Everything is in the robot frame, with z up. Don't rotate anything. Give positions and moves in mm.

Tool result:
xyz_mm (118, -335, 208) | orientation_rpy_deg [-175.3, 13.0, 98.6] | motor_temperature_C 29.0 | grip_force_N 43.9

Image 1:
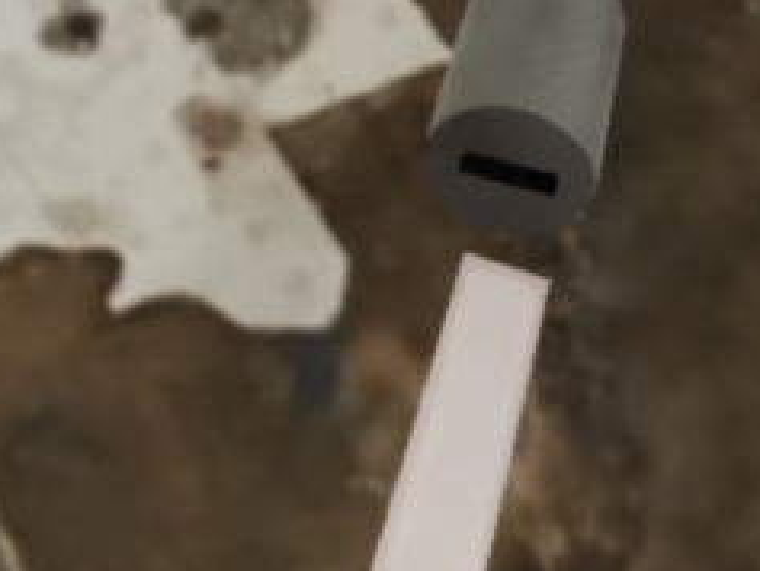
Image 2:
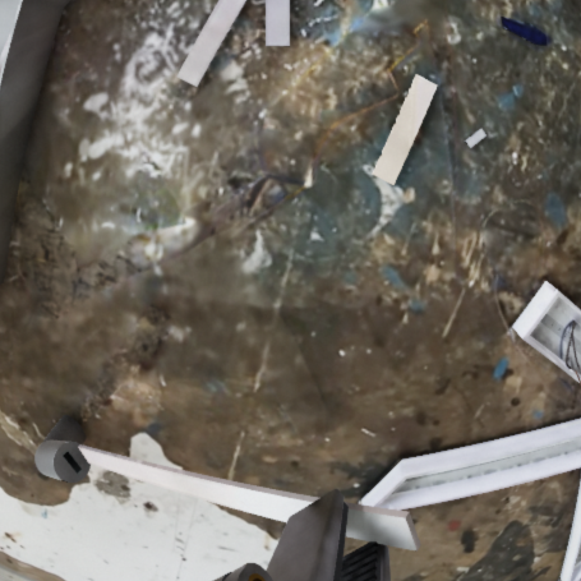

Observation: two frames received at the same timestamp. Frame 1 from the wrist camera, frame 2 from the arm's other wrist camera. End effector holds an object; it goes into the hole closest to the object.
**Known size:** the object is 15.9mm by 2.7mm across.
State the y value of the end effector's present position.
-335 mm
